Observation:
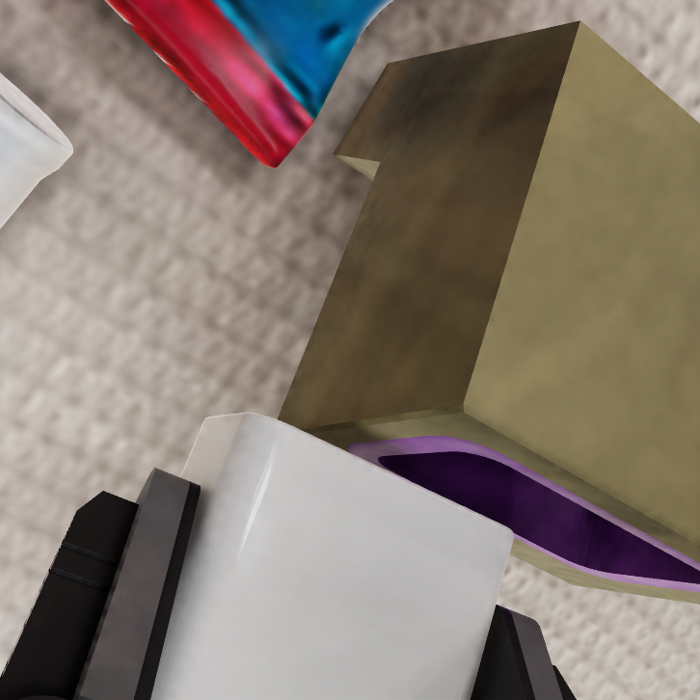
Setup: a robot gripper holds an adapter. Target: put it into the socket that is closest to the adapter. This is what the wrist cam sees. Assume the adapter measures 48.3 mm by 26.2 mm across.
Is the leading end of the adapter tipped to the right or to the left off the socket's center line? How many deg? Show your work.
Leading end at (359, 474)
30 mm back along its center line: (291, 672)
If it were straight, that would be at (290, 672)
The difference has a component of 0.8 px to the left
At about 6.99 px/mm, that's 0.8 / 6.99 = 0.1 mm
Its back end leans asin(0.1 / 30) = 0° that way
So: 0 degrees
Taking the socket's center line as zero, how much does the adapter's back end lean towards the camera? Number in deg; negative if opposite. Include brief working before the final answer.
Leading end at (359, 474)
30 mm back along its center line: (291, 672)
If it were straight, that would be at (290, 672)
The difference has a component of 1.5 px further from the camera
At about 0.89 px/mm, that's 1.5 / 0.89 = 1.7 mm
Its back end leans asin(1.7 / 30) = 3° that way, so its leading end points nearer to the camera
So: -3
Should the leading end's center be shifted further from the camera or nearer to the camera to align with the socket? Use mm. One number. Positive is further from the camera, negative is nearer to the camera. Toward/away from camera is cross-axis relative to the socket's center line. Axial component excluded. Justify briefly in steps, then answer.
Leading end at (359, 474), socket at (542, 520)
Gap along the axis ≈ 3.0 mm
Pushed straight in, it lands at (366, 456)
Its miss has a component of 5.3 px nearer to the camera
Scale that way ≈ 1.49 px/mm
Offset = 5.3 / 1.49 = 3.6 mm
So: 3.6
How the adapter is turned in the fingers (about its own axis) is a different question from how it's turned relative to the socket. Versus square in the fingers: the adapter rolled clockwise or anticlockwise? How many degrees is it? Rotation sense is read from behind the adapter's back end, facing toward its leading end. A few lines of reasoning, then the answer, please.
Across its leading end, its midline runs from (224, 412) to (476, 528)
Square in the fingers, that would run from (217, 414) to (489, 529)
So it's rolled about 9° clockwise
So: clockwise, 9 degrees
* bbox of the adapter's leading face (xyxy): [197, 408, 530, 536]
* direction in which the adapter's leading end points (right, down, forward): [0.34, -0.89, 0.31]
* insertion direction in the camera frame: [0.34, -0.87, 0.36]
